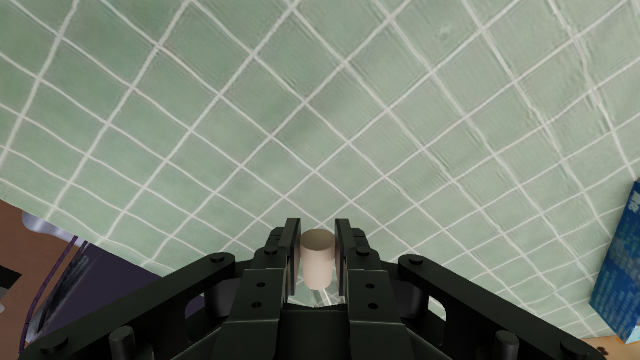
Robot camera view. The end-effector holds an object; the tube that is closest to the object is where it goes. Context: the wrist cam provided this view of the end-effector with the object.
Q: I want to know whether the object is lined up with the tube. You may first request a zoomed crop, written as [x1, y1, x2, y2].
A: [240, 230, 360, 350]
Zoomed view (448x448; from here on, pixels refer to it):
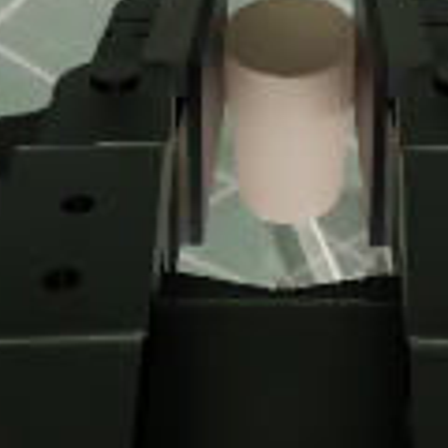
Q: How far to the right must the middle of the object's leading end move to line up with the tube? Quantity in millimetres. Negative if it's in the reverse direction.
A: 2
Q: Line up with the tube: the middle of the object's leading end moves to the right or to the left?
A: right
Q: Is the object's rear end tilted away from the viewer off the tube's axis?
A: yes
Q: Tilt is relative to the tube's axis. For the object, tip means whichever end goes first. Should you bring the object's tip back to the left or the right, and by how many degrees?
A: The right, 16°
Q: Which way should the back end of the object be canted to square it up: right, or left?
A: It should be canted left.
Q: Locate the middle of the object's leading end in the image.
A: (289, 186)
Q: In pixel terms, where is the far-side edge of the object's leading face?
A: (274, 151)
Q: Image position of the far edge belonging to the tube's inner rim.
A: (305, 187)
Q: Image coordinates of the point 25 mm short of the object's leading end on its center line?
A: (289, 48)
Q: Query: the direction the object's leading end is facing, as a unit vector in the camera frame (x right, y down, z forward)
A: [-0.01, 0.90, 0.43]
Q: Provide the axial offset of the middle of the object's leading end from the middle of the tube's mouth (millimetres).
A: 13 mm
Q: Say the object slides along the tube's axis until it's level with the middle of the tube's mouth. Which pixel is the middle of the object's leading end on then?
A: (308, 236)
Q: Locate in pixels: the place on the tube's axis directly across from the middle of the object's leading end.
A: (303, 181)
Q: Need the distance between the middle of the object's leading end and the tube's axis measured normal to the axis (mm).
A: 2 mm
